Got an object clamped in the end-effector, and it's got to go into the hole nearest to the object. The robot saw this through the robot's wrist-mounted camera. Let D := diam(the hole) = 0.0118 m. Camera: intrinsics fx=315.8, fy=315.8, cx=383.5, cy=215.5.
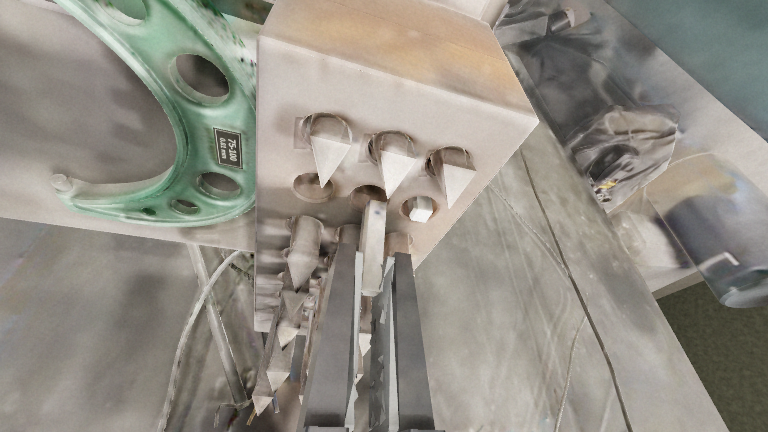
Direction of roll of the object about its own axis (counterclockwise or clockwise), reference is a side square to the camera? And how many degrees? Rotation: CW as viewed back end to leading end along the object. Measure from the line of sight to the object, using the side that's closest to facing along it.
13 degrees clockwise
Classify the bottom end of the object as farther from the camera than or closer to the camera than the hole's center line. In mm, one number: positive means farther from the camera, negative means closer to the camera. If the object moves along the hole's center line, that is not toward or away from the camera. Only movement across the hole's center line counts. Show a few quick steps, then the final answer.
Leading end at x=374, y=205, hole at x=368, y=199
Gap along the axis ≈ 2.3 mm
Pushed straight in, it lands at x=374, y=199
Its miss has a component of 0.1 px farther from the camera
Scale that way ≈ 2.11 px/mm
Offset = 0.1 / 2.11 = 0.0 mm
Final answer: 0.0
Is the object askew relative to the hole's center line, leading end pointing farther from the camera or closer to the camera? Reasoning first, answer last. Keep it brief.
If it were straight, the object would be seen about 51° from end-on
It's seen about 61° from end-on
Its back end leans 61 - 51 = 10° farther from the camera, so its leading end points closer to the camera
Final answer: closer
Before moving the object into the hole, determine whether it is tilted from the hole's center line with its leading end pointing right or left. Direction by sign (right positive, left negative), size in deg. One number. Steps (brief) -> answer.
Leading end at x=374, y=205
20 mm back along its center line: x=368, y=268
If it were straight, that would be at x=373, y=263
The difference has a component of 5.0 px left
At about 3.7 px/mm, that's 5.0 / 3.7 = 1.4 mm
Its back end leans asin(1.4 / 20) = 4° that way, so its leading end points right
Final answer: 4
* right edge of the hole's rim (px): x=388, y=199
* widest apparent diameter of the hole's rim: 39 px
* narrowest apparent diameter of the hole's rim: 25 px
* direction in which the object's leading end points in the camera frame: [0.06, -0.89, 0.46]
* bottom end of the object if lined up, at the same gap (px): x=368, y=205
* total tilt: 11 degrees
